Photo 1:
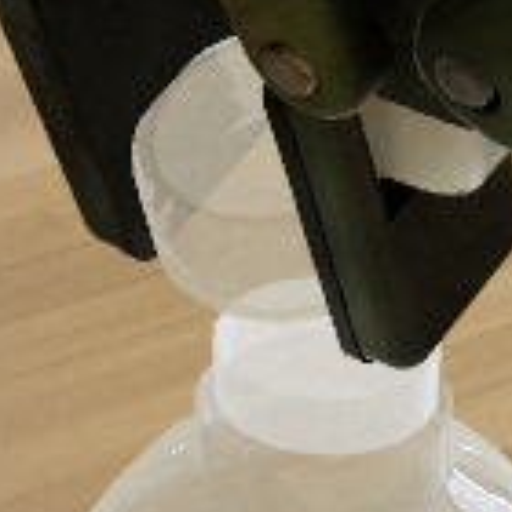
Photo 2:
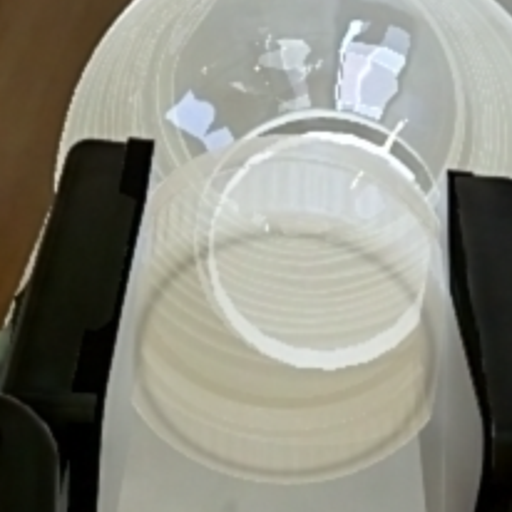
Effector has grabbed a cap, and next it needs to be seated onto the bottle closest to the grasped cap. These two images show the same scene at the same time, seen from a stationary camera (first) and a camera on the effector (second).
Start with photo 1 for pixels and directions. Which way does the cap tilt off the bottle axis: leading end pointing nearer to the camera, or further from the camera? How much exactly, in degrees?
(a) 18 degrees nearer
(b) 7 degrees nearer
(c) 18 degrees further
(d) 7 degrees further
c
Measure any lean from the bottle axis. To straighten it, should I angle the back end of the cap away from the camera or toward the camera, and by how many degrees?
Away from the camera, 18 degrees
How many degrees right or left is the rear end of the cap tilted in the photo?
12° left.
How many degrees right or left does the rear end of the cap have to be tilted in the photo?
12° right.
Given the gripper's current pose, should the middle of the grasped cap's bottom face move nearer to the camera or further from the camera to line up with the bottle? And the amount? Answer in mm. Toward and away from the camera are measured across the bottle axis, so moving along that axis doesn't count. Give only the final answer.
Nearer, 2 mm
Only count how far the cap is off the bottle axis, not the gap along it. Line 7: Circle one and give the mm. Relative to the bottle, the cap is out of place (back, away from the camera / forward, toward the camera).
Back, away from the camera, 2 mm
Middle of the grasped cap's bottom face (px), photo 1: [299, 207]
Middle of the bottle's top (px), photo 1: [327, 335]
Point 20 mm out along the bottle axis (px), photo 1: [330, 153]
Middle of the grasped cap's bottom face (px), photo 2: [286, 279]
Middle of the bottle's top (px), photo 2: [324, 256]
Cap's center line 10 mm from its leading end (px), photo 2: [284, 348]
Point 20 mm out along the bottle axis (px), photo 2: [331, 303]
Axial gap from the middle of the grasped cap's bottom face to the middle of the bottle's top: 13 mm
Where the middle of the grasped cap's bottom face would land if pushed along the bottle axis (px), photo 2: [286, 250]
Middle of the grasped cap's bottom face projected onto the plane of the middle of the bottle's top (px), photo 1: [298, 322]
